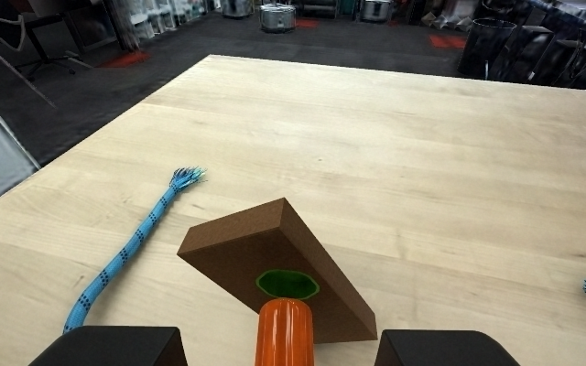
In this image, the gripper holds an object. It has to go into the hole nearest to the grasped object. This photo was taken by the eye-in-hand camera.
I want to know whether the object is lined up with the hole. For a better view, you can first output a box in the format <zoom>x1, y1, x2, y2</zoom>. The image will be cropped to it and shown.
<zoom>220, 236, 350, 366</zoom>
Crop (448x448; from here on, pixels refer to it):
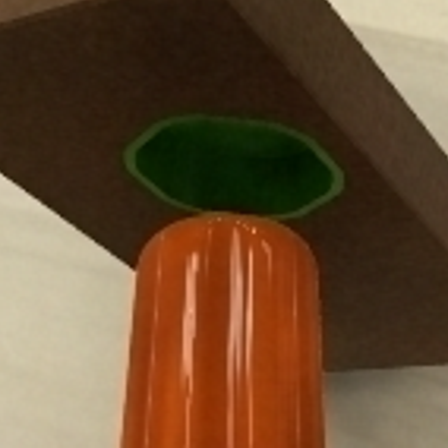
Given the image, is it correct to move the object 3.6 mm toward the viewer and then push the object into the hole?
Not yet. Tilt the object's back end 6° to the left, pivoting on its leading end. Then make that move, and guide it straight in.
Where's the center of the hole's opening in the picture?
(233, 171)
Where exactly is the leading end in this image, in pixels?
(228, 237)
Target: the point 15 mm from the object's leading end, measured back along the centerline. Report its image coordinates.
(225, 336)
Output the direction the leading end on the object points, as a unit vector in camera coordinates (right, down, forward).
[0.01, -0.69, 0.72]
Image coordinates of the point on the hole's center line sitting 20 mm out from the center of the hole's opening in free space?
(218, 294)
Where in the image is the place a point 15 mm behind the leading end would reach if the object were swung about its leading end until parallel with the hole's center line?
(216, 335)
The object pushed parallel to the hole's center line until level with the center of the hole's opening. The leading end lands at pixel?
(234, 181)
